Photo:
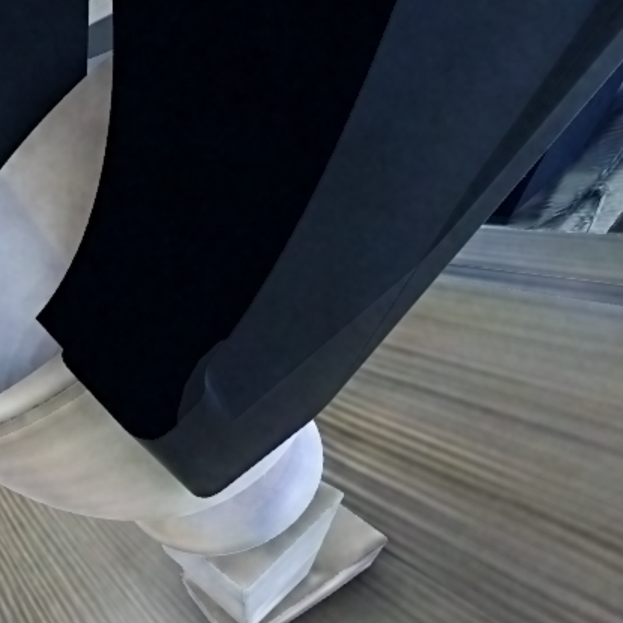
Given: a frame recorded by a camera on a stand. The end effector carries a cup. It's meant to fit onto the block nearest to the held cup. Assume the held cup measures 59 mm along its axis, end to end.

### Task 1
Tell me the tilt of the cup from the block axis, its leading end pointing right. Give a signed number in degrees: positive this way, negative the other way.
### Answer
12

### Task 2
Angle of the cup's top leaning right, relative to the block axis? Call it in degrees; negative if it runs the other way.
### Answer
-12

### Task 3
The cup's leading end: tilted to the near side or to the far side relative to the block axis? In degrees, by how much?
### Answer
far side, 7 degrees

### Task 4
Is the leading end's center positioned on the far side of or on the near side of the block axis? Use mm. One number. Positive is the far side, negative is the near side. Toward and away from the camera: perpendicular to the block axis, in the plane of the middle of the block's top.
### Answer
5.6

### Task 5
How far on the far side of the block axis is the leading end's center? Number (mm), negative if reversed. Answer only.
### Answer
5.6

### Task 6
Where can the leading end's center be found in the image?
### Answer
(208, 467)

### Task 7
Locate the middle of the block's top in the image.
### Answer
(233, 501)

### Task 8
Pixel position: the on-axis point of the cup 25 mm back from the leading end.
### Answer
(165, 407)

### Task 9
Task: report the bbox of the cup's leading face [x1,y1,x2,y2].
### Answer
[127, 387, 323, 556]

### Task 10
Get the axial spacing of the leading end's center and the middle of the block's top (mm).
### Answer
6.4 mm

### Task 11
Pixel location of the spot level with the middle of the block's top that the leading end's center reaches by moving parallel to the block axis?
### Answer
(210, 481)

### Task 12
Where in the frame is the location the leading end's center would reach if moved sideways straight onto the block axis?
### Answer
(232, 487)
